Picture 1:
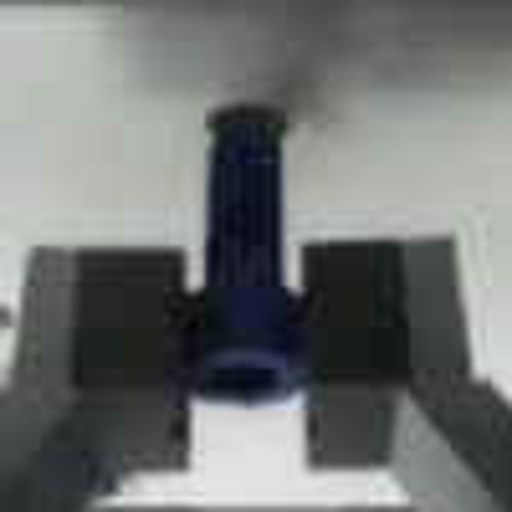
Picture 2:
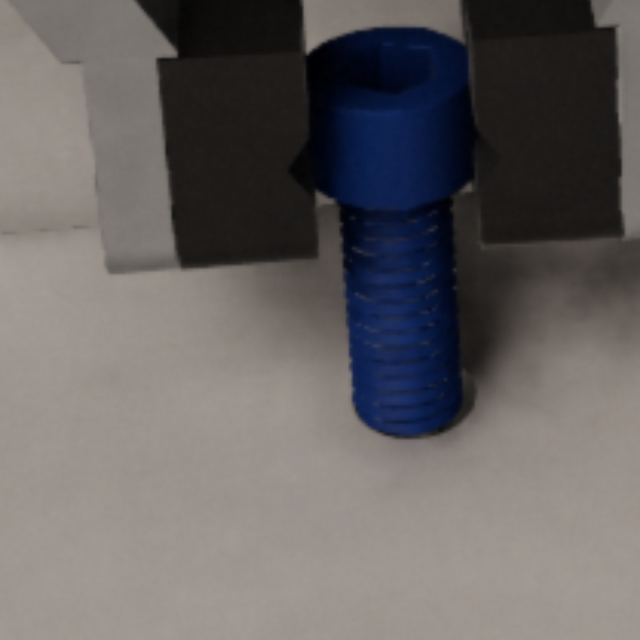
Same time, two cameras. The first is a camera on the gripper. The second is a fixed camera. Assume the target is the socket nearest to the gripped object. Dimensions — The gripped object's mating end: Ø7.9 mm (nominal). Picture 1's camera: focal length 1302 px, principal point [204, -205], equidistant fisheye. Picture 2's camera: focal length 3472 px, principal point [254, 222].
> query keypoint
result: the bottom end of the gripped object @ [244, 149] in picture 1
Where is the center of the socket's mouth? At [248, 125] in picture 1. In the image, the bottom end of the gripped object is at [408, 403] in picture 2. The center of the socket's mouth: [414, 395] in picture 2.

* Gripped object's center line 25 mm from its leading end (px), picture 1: [244, 354]

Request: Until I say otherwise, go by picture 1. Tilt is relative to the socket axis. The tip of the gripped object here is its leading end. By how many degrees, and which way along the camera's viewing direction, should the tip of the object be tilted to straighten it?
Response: 9° toward the camera

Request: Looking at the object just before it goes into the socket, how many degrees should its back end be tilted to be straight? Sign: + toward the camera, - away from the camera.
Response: -9°
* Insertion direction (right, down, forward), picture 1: [0.03, -0.72, 0.69]
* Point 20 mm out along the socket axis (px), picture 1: [245, 300]
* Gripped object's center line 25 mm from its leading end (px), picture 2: [389, 102]

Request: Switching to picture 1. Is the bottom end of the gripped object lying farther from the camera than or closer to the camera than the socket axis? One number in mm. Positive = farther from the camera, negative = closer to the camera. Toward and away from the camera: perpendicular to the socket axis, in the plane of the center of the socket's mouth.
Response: 2

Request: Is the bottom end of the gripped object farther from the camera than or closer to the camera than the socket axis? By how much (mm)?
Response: Farther, 2 mm
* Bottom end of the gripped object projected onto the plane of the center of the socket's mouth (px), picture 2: [409, 418]
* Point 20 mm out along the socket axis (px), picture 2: [395, 185]
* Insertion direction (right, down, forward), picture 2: [0.10, 0.76, 0.64]
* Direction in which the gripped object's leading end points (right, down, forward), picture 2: [0.07, 0.85, 0.51]
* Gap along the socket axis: 2 mm
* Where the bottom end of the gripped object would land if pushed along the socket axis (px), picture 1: [244, 136]

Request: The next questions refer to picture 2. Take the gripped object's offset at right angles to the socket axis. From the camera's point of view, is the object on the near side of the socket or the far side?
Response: The near side.

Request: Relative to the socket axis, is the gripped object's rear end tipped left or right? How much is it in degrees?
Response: Right, 1°
